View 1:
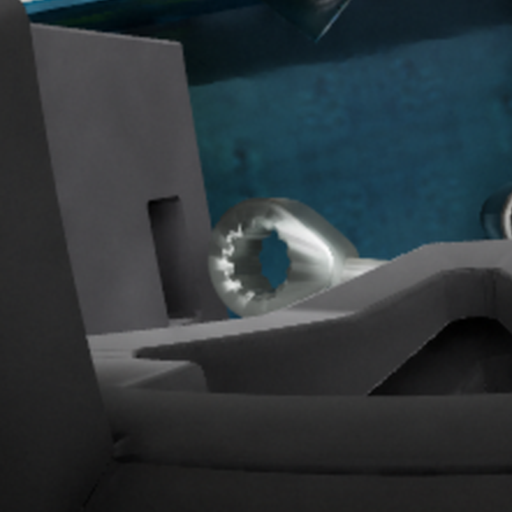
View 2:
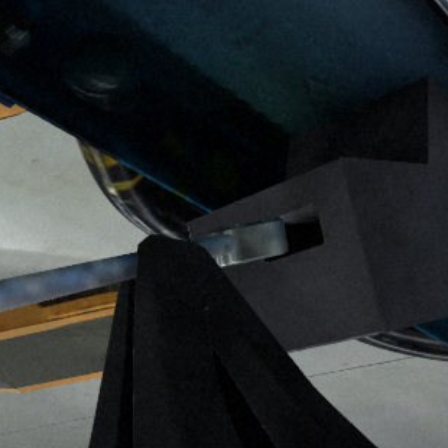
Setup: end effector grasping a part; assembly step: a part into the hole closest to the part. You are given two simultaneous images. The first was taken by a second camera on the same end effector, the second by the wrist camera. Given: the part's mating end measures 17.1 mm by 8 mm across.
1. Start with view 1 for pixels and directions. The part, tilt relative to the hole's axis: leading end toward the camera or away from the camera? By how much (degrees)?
away, 7°
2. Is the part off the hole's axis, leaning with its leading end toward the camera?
no
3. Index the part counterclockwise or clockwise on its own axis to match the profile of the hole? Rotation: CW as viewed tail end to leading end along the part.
counterclockwise
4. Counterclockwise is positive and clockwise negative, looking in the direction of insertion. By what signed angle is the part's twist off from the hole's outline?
-8°
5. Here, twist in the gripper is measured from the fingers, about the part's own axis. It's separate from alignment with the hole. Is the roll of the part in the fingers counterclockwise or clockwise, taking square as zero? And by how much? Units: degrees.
clockwise, 20°
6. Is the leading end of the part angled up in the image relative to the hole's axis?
yes
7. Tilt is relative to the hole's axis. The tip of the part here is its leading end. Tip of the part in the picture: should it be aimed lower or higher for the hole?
lower
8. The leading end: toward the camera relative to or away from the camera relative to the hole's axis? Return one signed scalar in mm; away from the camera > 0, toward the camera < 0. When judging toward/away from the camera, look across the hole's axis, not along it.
0
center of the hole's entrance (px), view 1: (175, 260)
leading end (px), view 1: (222, 253)
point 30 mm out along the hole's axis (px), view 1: (362, 235)
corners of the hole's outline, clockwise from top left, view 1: (146, 200), (180, 195), (203, 315), (170, 329)
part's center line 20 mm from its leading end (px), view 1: (345, 266)
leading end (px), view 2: (265, 236)
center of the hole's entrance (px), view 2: (289, 234)
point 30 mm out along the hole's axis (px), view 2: (198, 238)
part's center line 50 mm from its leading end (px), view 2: (127, 269)
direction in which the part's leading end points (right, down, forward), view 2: [0.49, -0.10, 0.86]
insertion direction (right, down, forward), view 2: [0.67, -0.03, 0.74]
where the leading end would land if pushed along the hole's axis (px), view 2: (288, 235)
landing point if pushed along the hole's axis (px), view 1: (173, 259)
